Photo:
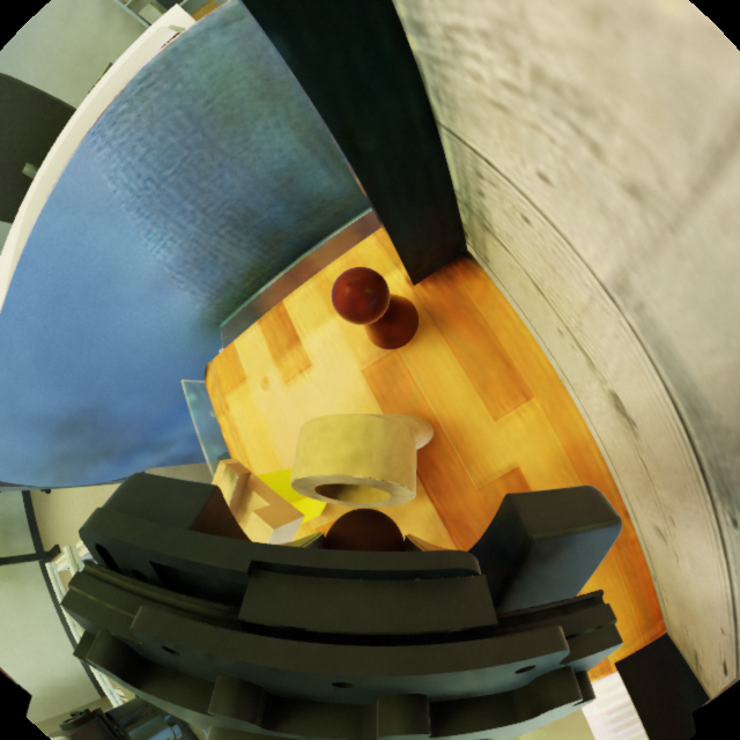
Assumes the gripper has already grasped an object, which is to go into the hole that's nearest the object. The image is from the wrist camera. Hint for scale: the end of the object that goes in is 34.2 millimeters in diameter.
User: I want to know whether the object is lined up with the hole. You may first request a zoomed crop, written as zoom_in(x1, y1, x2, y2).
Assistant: zoom_in(280, 450, 470, 640)
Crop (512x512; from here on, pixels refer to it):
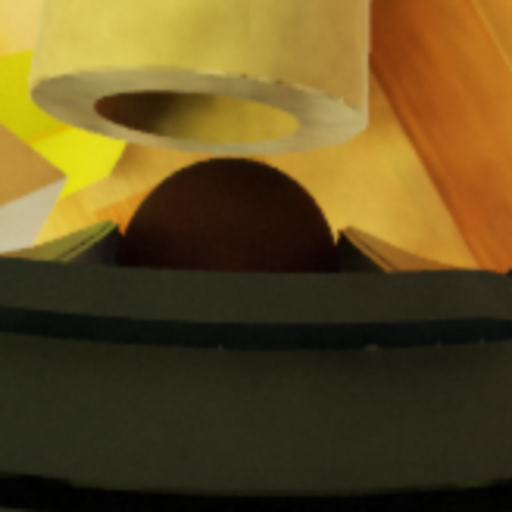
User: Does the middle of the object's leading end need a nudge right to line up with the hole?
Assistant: No
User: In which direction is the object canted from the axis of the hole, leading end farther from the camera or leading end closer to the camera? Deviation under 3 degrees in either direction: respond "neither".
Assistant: neither
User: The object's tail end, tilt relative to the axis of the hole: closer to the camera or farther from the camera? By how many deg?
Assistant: Farther, 0.4 degrees
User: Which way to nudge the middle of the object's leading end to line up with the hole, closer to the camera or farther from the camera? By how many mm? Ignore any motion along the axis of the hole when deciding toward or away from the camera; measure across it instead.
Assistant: Can't tell exactly from this view: probably between 11.0 mm closer and 0.0 mm. A closer look or another angle would help.
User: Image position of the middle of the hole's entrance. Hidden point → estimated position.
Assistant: [196, 119]
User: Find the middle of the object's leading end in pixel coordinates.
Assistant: [238, 159]
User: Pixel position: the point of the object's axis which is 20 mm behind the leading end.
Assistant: [228, 266]
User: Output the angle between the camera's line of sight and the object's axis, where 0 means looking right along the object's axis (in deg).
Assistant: 79.0 degrees
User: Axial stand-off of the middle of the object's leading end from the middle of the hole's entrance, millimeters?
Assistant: 5.9 mm
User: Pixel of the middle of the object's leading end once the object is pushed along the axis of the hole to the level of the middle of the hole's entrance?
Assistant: [240, 127]
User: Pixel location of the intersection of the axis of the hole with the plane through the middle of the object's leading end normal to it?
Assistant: [193, 151]
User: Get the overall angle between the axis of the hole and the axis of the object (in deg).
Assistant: 0.6 degrees
